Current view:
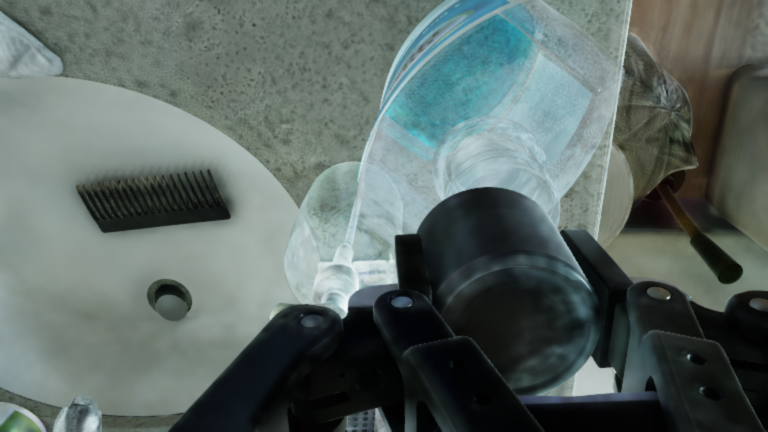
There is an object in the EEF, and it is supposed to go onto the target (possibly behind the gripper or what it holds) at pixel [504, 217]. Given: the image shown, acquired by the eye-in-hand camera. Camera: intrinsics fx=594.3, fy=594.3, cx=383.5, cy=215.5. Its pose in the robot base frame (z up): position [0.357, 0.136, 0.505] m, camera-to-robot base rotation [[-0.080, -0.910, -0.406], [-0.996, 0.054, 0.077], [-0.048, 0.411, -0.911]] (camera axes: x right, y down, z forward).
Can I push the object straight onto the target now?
No. Tilt the object's rear end 3.9° left, pivoting on its leading end. Move the object 8.4 mm right and 2.5 mm closer to the camera. Then push it straight on.
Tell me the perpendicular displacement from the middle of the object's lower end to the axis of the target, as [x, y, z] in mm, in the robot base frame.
[4.4, -7.6, 0.0]
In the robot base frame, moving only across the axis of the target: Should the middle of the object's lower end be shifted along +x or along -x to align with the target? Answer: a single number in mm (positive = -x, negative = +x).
-4.4
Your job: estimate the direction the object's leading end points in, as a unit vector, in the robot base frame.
[-0.02, 0.06, -1.00]
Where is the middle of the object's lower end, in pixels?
(484, 252)
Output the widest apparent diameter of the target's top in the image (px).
113 px
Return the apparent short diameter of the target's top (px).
99 px
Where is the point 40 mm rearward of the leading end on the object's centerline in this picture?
(513, 327)
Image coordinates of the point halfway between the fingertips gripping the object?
(486, 259)
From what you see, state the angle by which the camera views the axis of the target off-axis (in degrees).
25.7°
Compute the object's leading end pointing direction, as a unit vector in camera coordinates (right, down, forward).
[-0.01, -0.38, 0.92]
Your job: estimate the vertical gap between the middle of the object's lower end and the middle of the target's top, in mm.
14.1 mm
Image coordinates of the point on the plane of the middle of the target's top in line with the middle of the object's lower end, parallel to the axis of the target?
(480, 231)
